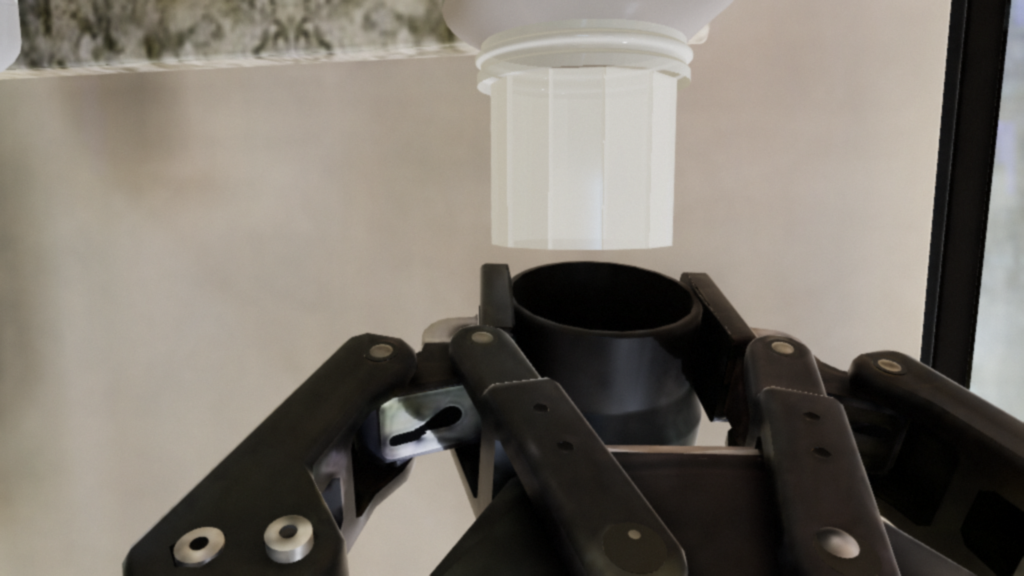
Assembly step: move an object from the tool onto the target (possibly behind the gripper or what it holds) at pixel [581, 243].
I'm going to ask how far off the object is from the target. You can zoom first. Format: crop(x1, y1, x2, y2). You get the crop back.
crop(330, 136, 770, 576)
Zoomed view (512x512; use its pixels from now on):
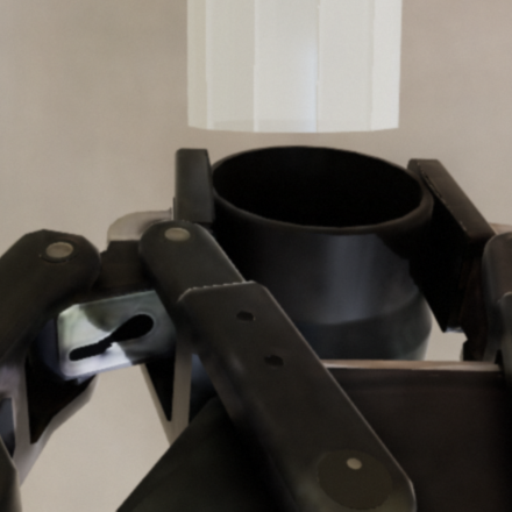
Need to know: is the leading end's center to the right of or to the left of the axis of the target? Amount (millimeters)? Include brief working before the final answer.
Leading end at (315, 181), target at (292, 125)
Gap along the axis ≈ 11.6 mm
Pushed straight on, it lands at (316, 124)
Its miss has a component of 24.2 px to the right
Scale that way ≈ 5.01 px/mm
Offset = 24.2 / 5.01 = 4.8 mm
Answer: 4.8 mm right
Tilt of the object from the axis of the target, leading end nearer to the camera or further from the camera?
nearer
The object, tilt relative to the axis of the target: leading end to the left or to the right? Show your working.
Leading end at (315, 181)
30 mm back along its center line: (305, 307)
If it were straight, that would be at (312, 323)
The difference has a component of 7.2 px to the left
At about 4.7 px/mm, that's 7.2 / 4.7 = 1.5 mm
Its back end leans asin(1.5 / 30) = 3° that way, so its leading end points to the right
Answer: right
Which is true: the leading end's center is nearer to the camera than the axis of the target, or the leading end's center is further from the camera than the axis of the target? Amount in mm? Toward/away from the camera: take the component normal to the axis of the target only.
Unclear from this view: somewhere between 4.0 mm nearer and 11.0 mm further. I'd look again from closer, or from another side.
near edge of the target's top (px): (290, 133)
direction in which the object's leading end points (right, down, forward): [0.02, -0.93, -0.37]
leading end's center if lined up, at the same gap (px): (291, 183)
